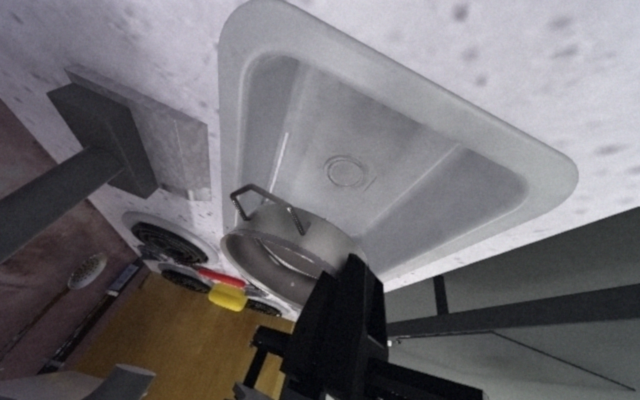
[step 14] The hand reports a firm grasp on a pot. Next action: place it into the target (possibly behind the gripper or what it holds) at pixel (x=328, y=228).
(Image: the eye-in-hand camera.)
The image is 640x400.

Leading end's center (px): (305, 248)
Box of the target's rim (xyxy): [233, 28, 558, 289]
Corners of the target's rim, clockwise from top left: (246, 28), (558, 191), (353, 289), (233, 243)
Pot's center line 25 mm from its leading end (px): (288, 280)
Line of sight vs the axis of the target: 57 degrees
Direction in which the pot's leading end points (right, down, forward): [0.39, -0.68, 0.62]
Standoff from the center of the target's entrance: 28.3 mm
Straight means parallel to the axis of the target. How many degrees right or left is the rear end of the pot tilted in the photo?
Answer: 9° left.
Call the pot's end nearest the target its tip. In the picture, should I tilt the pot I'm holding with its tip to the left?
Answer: Yes
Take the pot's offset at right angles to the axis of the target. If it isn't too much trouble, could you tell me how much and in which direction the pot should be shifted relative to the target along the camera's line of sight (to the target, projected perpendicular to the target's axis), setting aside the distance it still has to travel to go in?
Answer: 9.9 mm away from the camera
